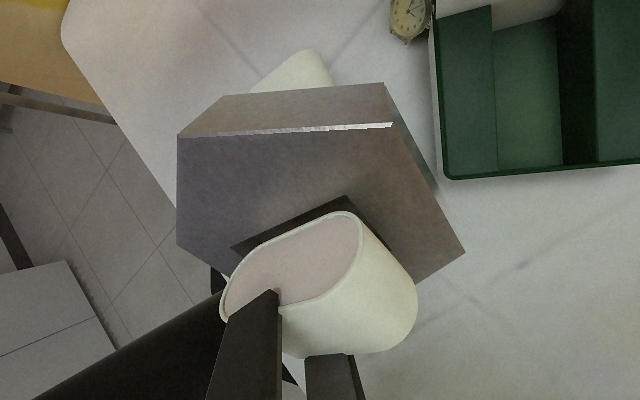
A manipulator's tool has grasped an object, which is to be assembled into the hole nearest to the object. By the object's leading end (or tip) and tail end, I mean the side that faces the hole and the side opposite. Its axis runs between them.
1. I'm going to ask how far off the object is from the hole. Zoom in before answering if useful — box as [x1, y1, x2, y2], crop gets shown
[100, 20, 480, 400]
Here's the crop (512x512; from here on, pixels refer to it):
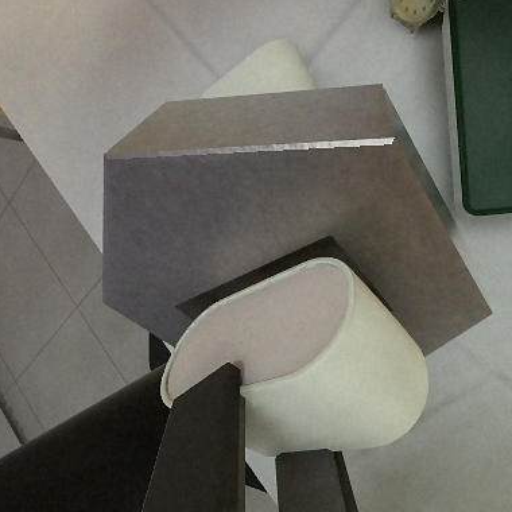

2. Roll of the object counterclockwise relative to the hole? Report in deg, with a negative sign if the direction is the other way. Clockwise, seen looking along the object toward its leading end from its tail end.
2

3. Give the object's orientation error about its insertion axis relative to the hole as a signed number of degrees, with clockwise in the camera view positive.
-2°

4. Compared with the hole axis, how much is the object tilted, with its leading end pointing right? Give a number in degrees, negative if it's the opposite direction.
1

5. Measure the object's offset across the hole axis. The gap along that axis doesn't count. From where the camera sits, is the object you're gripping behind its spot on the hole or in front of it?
In front

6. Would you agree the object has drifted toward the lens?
Yes
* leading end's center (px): (295, 314)
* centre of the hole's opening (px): (277, 308)
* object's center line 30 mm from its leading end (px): (282, 396)
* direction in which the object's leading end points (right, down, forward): [0.13, -0.66, 0.74]
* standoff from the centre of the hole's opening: 4.1 mm
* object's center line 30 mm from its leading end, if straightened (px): (283, 396)
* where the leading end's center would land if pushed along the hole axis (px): (297, 305)
